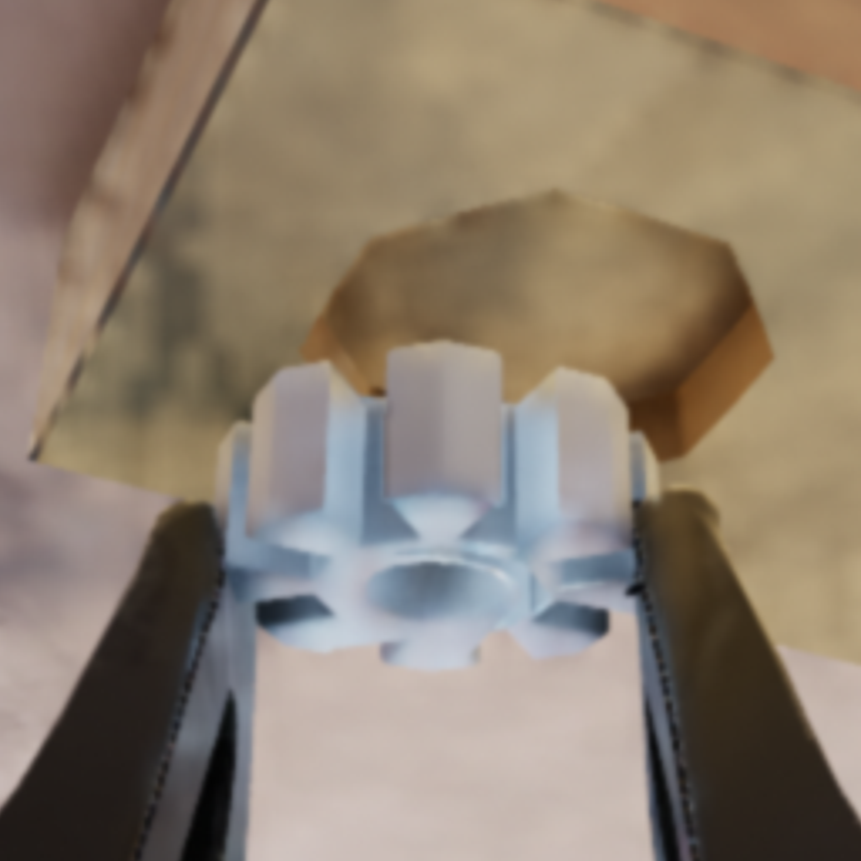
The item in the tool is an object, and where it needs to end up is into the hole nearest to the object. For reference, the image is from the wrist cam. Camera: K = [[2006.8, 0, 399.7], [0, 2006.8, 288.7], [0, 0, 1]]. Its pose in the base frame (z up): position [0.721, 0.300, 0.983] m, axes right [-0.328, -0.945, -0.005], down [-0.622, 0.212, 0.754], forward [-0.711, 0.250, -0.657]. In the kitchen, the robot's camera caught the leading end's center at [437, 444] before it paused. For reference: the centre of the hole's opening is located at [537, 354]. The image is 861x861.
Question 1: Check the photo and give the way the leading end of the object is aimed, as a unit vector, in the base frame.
[0.15, -0.07, -0.99]
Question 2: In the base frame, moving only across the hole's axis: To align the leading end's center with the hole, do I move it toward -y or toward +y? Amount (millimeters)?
-y, 7 mm
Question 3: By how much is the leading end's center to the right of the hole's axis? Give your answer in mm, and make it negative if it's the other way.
-8
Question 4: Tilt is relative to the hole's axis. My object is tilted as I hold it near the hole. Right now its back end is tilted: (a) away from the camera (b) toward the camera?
a
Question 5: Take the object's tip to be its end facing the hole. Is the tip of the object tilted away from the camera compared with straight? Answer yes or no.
no
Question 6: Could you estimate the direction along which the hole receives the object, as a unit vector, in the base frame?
[0.00, 0.00, -1.00]
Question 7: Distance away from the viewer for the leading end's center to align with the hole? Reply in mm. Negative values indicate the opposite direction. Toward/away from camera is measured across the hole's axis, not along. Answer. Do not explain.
2
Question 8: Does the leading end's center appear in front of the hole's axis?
Yes
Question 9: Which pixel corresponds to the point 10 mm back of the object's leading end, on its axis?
[436, 567]
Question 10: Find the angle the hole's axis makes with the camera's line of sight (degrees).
51°
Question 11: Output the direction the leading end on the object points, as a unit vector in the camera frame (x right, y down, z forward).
[0.02, -0.85, 0.52]
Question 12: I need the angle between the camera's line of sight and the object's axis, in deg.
63°
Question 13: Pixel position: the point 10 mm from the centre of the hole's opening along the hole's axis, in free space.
[542, 456]
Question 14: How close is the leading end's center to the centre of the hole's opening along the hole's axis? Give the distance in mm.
10 mm
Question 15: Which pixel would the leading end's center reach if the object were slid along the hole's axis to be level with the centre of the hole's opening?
[436, 339]
